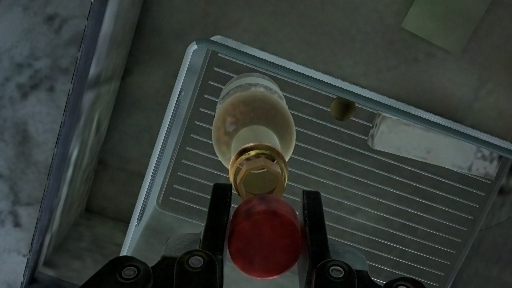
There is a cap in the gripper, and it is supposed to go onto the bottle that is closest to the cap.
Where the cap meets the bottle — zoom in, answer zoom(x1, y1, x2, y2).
zoom(210, 138, 360, 288)
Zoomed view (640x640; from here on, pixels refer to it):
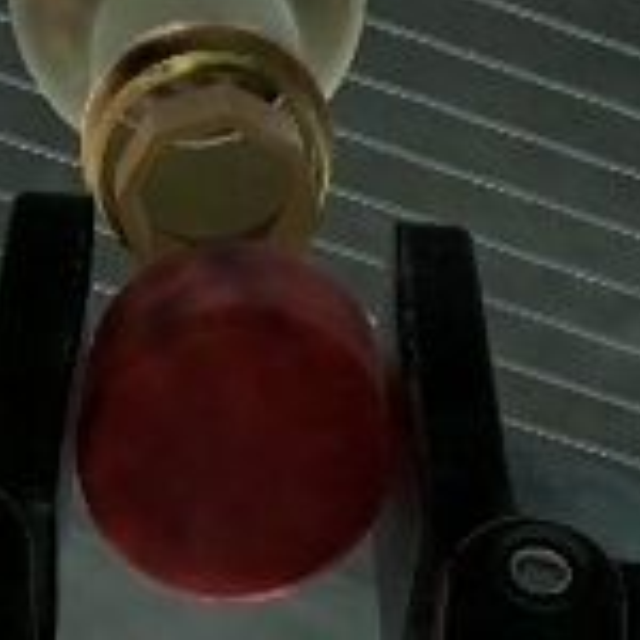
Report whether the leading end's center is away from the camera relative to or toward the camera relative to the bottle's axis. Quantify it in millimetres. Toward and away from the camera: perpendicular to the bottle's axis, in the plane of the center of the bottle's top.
away, 3.4 mm
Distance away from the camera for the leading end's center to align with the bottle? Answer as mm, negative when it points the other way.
-3.4
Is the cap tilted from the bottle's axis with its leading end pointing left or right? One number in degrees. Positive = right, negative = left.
+1
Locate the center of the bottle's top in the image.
(218, 211)
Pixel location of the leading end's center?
(233, 381)
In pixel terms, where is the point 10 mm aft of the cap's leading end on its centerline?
(236, 438)
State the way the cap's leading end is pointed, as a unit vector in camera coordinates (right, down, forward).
[-0.01, -0.27, 0.96]
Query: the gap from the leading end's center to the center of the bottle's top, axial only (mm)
31.0 mm
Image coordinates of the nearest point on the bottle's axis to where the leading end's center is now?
(233, 342)
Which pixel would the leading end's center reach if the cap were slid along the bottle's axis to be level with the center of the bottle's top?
(217, 245)
